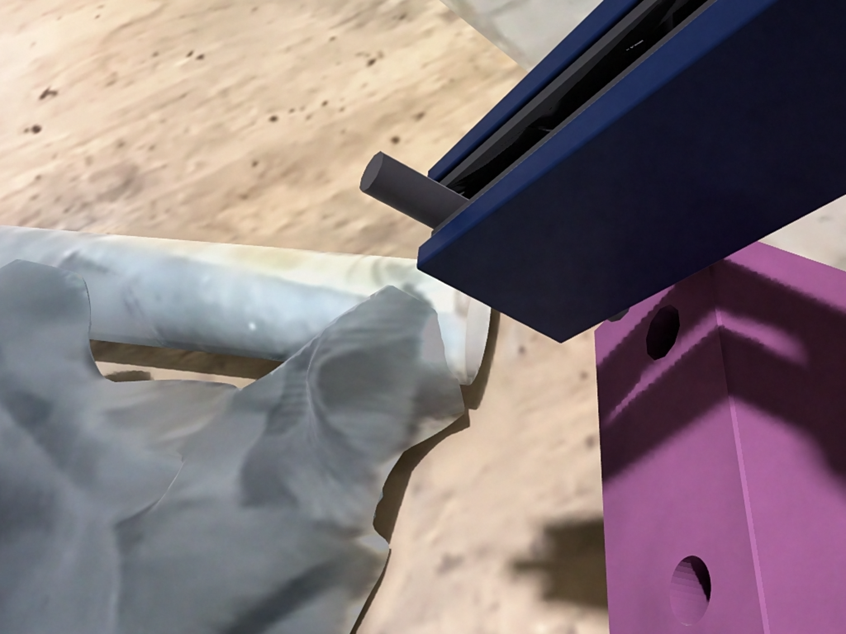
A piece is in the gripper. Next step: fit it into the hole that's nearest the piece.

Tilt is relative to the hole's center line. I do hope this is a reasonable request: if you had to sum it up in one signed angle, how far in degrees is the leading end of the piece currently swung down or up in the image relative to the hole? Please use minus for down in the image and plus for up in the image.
-9.1°
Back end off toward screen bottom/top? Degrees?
Toward screen top, 9.1°
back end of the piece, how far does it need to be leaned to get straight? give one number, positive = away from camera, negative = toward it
+9.6°
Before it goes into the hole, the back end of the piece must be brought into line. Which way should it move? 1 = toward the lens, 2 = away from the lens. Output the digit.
2
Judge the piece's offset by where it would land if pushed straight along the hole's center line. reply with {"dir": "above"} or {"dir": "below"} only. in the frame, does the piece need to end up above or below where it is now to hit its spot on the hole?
{"dir": "below"}
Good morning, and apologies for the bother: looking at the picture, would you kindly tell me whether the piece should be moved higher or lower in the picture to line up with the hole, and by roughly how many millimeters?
Lower, by 2.2 mm
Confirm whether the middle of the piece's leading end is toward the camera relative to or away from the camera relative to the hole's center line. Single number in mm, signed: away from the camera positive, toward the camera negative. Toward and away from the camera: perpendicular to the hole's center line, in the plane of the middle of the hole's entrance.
-3.5
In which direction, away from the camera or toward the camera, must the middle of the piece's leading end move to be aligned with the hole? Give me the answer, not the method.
Away
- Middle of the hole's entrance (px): (662, 332)
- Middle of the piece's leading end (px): (619, 304)
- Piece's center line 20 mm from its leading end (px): (518, 250)
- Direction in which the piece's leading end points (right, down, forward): [0.82, 0.38, 0.42]
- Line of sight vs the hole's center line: 60.1 degrees
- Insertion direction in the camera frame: [0.93, 0.26, 0.26]
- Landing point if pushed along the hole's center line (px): (677, 322)
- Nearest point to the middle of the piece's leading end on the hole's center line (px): (605, 315)
